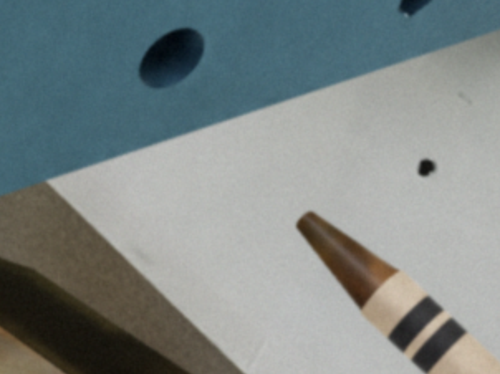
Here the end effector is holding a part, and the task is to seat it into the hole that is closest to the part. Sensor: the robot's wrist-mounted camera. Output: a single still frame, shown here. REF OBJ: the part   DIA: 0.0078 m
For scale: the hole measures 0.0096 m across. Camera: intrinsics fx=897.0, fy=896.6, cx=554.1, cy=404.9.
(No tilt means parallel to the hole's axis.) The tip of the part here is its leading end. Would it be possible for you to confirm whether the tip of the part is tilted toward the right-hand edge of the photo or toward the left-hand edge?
It is tilted toward the left-hand edge.

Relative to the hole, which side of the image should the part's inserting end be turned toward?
Right

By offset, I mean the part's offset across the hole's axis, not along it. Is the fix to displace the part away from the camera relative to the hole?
No

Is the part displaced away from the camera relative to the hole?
Yes

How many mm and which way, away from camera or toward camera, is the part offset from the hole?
1.7 mm away from the camera.

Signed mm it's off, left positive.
1.5 mm

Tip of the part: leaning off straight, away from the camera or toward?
Toward
